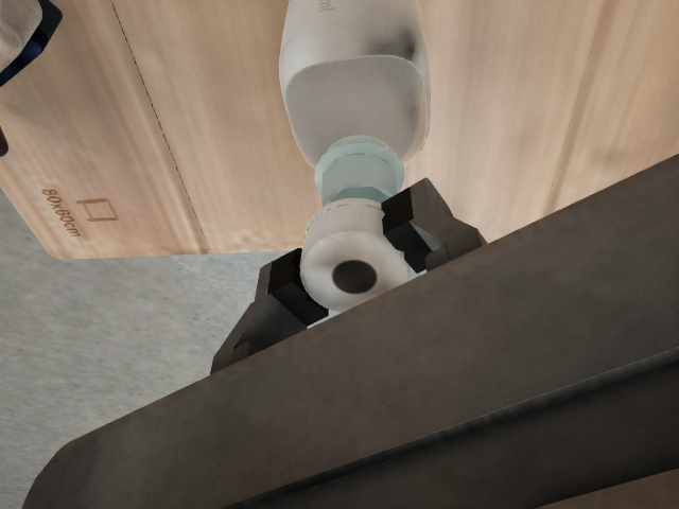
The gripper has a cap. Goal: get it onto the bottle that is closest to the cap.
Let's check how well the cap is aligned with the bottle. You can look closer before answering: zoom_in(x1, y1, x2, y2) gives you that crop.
zoom_in(230, 110, 430, 310)
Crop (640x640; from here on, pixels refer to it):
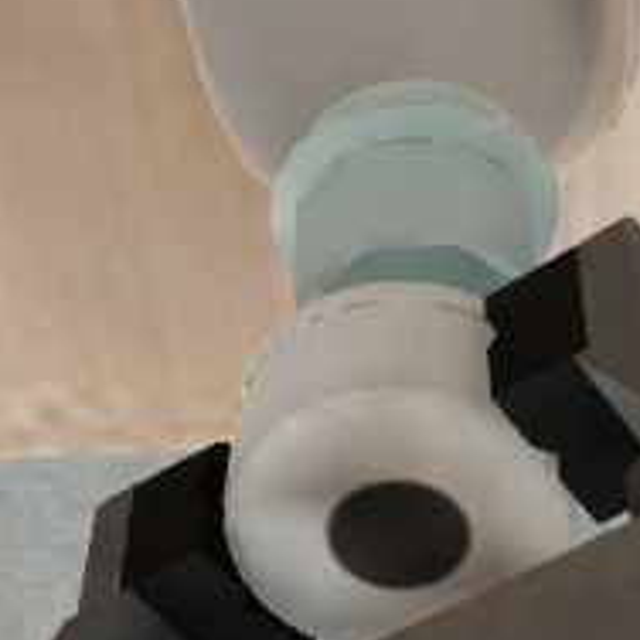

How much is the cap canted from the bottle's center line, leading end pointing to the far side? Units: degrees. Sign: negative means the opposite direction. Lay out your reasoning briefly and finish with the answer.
If it were straight, the cap would be seen about 49° from end-on
It's seen about 38° from end-on
Its rear end leans 49 - 38 = 11° to the near side, so its leading end points to the far side
So: 11

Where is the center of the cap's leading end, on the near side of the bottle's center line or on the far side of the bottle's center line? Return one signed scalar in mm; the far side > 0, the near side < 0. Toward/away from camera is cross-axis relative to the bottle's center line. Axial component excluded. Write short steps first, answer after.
Leading end at (403, 416), bottle at (418, 324)
Gap along the axis ≈ 14.7 mm
Pushed straight on, it lands at (400, 306)
Its miss has a component of 18.7 px to the near side
Scale that way ≈ 6.84 px/mm
Offset = 18.7 / 6.84 = 2.7 mm
So: -2.7

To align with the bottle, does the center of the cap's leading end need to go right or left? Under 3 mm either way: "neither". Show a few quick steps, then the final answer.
Leading end at (403, 416), bottle at (418, 324)
Gap along the axis ≈ 14.7 mm
Pushed straight on, it lands at (400, 306)
Its miss has a component of 17.3 px left
Scale that way ≈ 9.86 px/mm
Offset = 17.3 / 9.86 = 1.8 mm
So: neither

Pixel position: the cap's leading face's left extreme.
(238, 417)

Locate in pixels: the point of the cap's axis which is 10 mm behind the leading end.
(400, 483)

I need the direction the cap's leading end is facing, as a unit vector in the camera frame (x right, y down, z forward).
[0.04, -0.63, 0.78]

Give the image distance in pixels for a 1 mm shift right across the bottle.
9.8

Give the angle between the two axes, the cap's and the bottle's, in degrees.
12°
